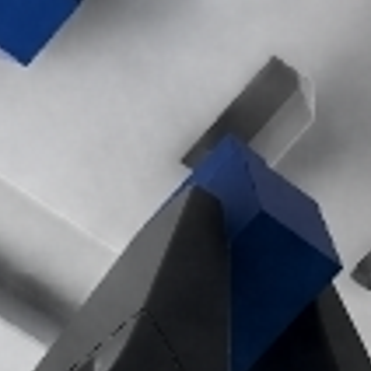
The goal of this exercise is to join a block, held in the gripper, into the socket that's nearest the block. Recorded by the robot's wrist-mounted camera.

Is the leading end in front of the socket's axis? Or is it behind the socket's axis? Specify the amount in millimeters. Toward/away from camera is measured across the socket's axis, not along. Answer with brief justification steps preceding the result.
Leading end at [209, 198], socket at [255, 129]
Gap along the axis ≈ 9.5 mm
Pushed straight in, it lands at [200, 164]
Its miss has a component of 17.0 px away from the viewer
Scale that way ≈ 6.91 px/mm
Offset = 17.0 / 6.91 = 2.5 mm
Final answer: Behind, 2.5 mm
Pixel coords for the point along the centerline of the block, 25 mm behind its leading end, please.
[239, 305]
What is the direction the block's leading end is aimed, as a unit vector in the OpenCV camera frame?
[-0.22, -0.38, 0.90]
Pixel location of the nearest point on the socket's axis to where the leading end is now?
[267, 162]
